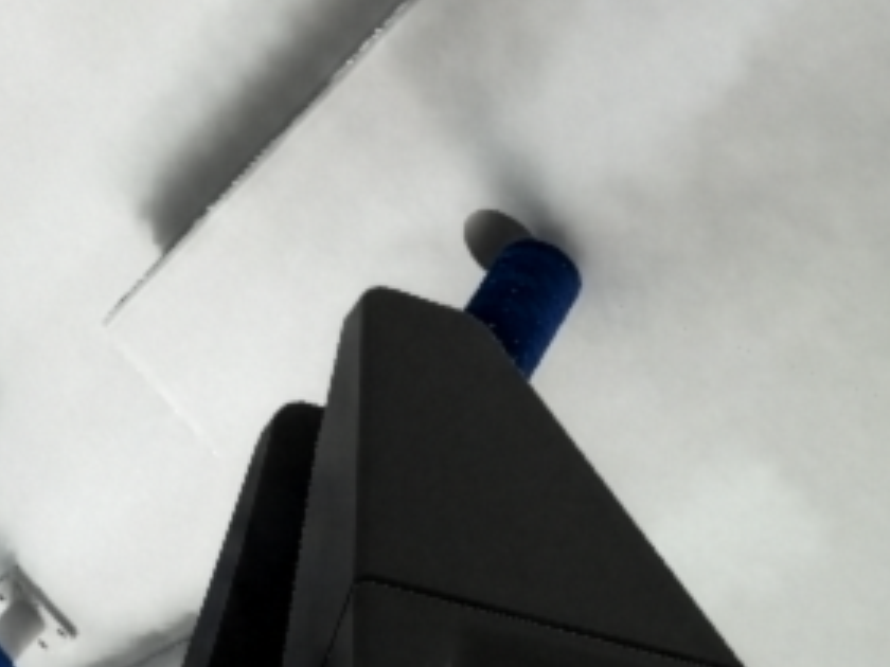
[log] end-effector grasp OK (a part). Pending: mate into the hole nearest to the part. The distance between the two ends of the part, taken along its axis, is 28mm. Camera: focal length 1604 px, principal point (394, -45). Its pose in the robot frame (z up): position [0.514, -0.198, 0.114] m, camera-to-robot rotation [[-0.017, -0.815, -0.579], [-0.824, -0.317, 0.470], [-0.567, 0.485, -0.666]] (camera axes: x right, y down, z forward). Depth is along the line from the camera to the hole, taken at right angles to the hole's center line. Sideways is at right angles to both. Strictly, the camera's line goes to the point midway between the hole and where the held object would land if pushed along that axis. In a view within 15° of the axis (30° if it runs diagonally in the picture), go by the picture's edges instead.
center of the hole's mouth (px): (503, 249)
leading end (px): (540, 273)
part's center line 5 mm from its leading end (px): (520, 304)
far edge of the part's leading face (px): (519, 298)
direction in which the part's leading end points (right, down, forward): [0.43, -0.41, 0.81]
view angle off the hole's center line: 53°
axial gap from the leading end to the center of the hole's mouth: 1 mm
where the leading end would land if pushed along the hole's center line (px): (546, 265)
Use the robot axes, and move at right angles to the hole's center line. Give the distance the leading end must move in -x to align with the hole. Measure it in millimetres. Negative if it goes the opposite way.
1
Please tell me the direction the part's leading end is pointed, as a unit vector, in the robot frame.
[-0.14, 0.16, -0.98]
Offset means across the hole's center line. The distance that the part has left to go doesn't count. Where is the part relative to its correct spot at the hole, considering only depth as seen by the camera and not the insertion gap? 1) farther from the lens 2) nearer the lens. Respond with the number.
2
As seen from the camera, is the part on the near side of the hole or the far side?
near
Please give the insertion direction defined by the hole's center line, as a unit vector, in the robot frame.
[0.00, 0.00, -1.00]
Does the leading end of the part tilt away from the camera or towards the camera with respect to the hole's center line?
away
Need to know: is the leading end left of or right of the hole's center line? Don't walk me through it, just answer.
right
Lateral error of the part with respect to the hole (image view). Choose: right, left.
Right
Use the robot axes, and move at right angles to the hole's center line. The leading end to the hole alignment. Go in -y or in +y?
+y
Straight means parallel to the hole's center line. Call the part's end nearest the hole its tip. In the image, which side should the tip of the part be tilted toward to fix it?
Right
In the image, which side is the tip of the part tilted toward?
Left
